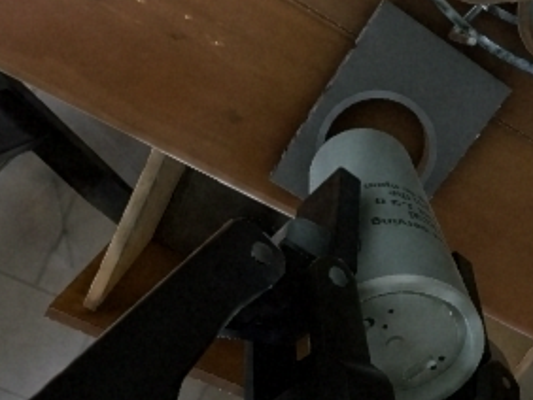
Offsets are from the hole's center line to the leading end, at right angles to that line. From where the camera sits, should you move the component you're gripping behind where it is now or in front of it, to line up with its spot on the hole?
In front
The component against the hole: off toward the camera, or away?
away
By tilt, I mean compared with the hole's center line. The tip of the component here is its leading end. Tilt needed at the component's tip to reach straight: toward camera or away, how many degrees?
Away, 9°
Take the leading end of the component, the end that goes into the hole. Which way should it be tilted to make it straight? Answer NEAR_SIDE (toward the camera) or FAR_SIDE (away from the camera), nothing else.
FAR_SIDE
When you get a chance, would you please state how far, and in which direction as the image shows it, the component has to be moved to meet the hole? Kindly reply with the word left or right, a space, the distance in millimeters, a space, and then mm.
right 8.6 mm
